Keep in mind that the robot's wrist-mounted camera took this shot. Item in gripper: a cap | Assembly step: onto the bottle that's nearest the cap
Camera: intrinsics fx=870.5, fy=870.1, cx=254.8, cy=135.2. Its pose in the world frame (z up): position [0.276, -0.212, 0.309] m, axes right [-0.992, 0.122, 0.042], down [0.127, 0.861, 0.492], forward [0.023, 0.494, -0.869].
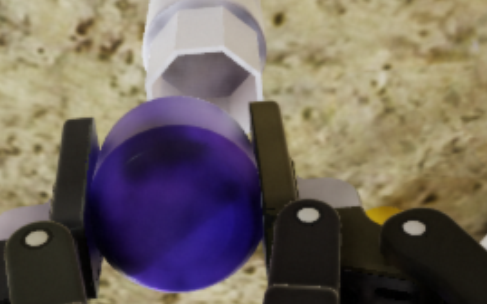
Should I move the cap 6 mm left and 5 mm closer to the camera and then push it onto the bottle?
No. That move goes the wrong way. Tilt the cap's tail end 14 deg farther from the camera, pivoting on its leading end. Move the cap 6 mm right and 5 mm closer to the camera. Then guide it straight on.
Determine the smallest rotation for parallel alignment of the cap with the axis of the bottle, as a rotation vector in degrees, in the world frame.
[-13, 3, 0]
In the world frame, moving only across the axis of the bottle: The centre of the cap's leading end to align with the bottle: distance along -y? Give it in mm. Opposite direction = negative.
4
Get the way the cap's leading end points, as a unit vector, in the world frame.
[0.05, 0.23, -0.97]
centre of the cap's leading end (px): [177, 169]
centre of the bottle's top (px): [205, 100]
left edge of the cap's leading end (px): [98, 167]
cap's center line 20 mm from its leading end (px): [175, 199]
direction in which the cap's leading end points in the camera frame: [-0.06, -0.28, 0.96]
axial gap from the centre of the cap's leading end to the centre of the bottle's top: 26 mm
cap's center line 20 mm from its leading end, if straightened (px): [174, 219]
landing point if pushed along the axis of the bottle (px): [181, 117]
